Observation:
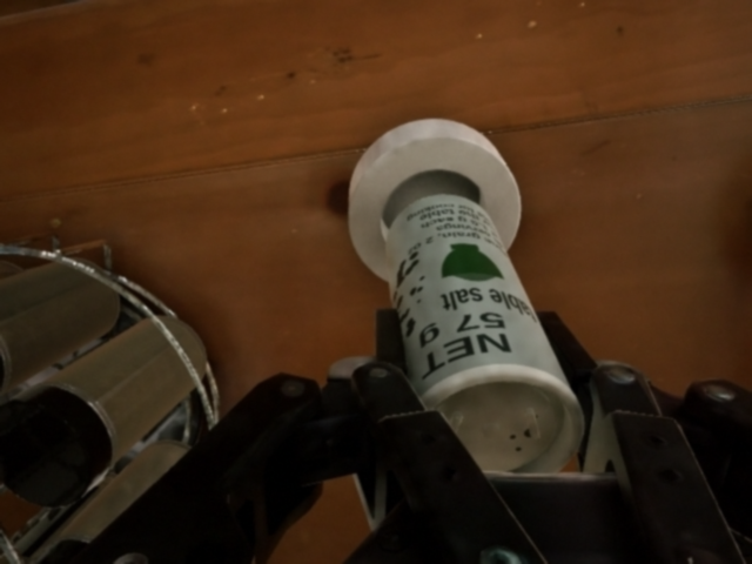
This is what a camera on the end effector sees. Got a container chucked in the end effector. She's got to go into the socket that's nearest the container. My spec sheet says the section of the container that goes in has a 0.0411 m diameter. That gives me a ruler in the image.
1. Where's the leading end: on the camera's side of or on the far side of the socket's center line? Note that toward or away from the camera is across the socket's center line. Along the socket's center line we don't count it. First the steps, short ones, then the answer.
Leading end at (440, 243), socket at (434, 220)
Gap along the axis ≈ 15.8 mm
Pushed straight in, it lands at (435, 224)
Its miss has a component of 4.0 px away from the camera
Scale that way ≈ 2.23 px/mm
Offset = 4.0 / 2.23 = 1.8 mm
Answer: far side
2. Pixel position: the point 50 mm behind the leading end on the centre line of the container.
(461, 323)
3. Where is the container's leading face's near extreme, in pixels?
(427, 195)
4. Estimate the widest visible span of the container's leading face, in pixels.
110 px
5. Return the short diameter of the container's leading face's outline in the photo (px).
95 px
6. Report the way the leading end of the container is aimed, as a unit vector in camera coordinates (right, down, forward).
[-0.03, -0.53, 0.85]
